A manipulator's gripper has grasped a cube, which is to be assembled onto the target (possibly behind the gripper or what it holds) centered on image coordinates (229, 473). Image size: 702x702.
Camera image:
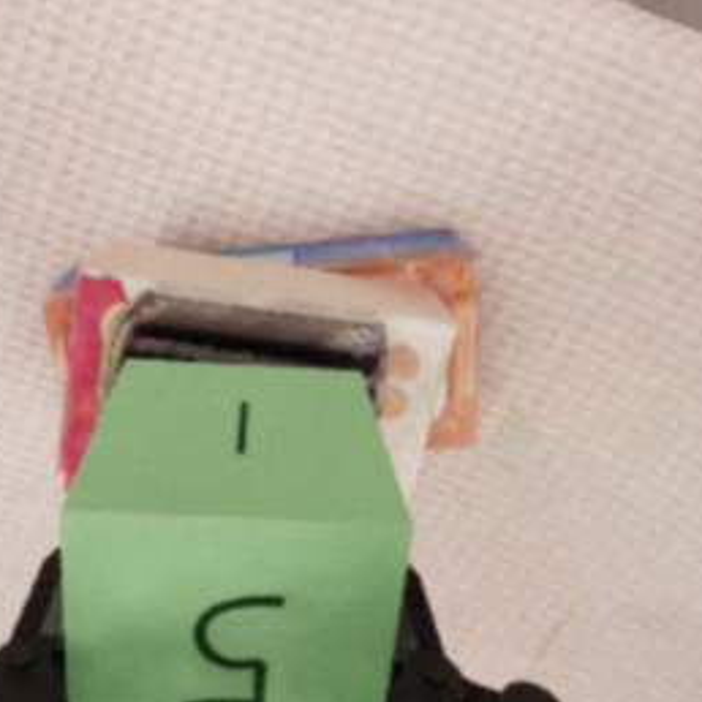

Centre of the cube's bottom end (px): [238, 465]
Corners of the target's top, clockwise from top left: [99, 344], [387, 384], [345, 589], [86, 553]
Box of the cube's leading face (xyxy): [125, 357, 361, 561]
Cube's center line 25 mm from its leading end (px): [235, 518]
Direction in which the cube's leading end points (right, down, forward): [-0.01, -0.31, 0.95]
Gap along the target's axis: 8.5 mm
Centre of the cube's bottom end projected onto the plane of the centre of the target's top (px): [240, 450]
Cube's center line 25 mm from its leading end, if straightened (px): [230, 516]
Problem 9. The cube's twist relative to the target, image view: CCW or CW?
CCW
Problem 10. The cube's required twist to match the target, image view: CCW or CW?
CW
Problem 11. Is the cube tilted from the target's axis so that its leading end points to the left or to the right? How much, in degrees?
3° left
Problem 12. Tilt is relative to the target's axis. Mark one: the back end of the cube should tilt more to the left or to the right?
left
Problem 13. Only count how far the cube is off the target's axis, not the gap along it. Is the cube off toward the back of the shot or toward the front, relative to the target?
Toward the front
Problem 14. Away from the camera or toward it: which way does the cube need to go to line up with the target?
away
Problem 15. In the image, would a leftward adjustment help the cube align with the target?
Yes
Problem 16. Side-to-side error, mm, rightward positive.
2.5 mm
